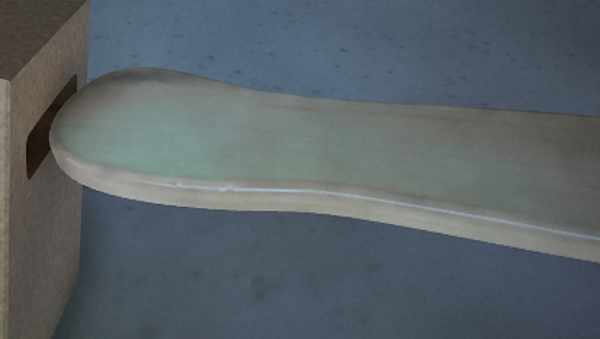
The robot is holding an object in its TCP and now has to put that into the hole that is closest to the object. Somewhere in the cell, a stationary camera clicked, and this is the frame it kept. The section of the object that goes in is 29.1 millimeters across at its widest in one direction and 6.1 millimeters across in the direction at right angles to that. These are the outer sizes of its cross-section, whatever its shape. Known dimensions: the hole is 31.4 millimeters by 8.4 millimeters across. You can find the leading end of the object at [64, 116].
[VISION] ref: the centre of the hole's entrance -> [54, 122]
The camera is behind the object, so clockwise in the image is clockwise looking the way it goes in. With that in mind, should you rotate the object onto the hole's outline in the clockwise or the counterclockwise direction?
Rotate it in the clockwise direction.

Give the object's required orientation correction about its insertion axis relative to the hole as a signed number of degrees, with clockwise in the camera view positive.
15°

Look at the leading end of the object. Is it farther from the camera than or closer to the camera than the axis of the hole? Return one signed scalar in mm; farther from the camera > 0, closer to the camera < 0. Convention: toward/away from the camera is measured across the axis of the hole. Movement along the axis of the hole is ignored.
2.6

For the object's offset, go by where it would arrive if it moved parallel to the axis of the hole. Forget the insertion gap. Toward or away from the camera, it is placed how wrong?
Too far away from the camera

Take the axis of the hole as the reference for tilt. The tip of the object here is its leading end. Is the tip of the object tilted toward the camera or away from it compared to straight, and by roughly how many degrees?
Away from the camera, 16°

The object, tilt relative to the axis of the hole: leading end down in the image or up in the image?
Down

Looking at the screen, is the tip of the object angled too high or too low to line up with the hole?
Too low

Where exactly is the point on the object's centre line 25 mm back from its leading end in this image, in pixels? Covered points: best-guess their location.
[205, 130]

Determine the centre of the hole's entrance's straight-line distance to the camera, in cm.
14.5 cm

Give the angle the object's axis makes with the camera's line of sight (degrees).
61

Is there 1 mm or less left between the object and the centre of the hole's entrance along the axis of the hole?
Yes

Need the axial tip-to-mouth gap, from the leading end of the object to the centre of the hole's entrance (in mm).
1.0

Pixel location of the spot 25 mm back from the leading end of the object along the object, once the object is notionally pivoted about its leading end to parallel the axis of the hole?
[213, 136]

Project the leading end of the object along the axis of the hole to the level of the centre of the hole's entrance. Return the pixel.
[58, 115]

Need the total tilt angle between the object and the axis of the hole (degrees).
16
